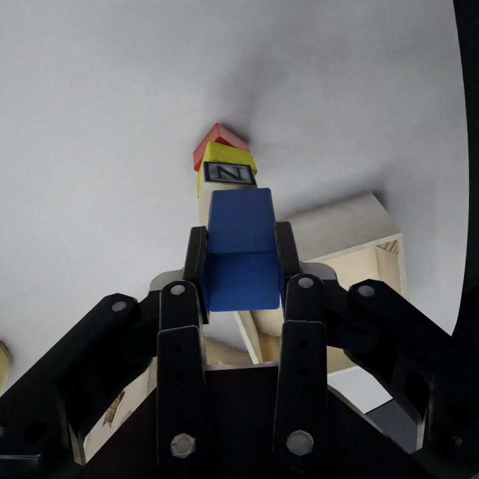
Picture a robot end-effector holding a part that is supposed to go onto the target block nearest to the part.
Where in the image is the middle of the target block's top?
x=228, y=207
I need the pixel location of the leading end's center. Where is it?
x=242, y=214
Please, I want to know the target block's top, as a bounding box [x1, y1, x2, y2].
[199, 181, 258, 231]
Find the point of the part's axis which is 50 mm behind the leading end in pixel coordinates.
x=243, y=271
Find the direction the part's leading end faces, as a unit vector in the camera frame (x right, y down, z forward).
[0.00, -0.52, 0.85]
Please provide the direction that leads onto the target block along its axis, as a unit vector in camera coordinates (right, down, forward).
[-0.11, -0.55, 0.83]
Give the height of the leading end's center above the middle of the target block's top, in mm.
22 mm
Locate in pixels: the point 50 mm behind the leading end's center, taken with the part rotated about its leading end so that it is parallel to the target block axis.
x=255, y=274
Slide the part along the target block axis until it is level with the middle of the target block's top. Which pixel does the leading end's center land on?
x=237, y=194
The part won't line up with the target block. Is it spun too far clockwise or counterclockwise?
It's spun 11° too far counterclockwise.
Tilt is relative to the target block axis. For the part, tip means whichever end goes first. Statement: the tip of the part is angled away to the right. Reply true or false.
true
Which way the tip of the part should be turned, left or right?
It should be turned to the left.
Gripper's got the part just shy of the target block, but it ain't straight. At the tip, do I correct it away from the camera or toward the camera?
Toward
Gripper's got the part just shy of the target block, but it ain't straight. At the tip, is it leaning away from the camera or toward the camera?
Away
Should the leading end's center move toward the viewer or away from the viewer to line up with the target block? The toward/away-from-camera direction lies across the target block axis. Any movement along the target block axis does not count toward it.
Away
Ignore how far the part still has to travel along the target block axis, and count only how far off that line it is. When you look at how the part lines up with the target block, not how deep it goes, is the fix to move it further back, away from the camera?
Yes
